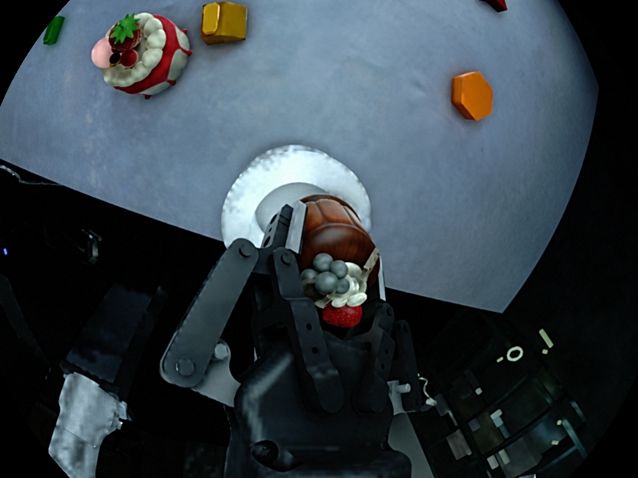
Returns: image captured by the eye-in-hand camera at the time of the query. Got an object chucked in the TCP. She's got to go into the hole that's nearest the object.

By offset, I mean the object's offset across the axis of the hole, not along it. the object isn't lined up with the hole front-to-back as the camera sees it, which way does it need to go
forward, toward the camera

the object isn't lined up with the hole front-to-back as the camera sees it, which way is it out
back, away from the camera

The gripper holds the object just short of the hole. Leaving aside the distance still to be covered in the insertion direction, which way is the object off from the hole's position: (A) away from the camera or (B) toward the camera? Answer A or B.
A

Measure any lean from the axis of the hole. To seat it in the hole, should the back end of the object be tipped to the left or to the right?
left

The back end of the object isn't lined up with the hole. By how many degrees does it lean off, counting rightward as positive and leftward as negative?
+4°

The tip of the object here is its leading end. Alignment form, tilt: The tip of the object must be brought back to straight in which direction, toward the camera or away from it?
The tip must be brought back 2° toward the camera.

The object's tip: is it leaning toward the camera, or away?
away

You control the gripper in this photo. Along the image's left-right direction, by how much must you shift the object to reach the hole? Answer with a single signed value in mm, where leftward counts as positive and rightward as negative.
+12 mm

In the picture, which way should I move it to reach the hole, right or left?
left
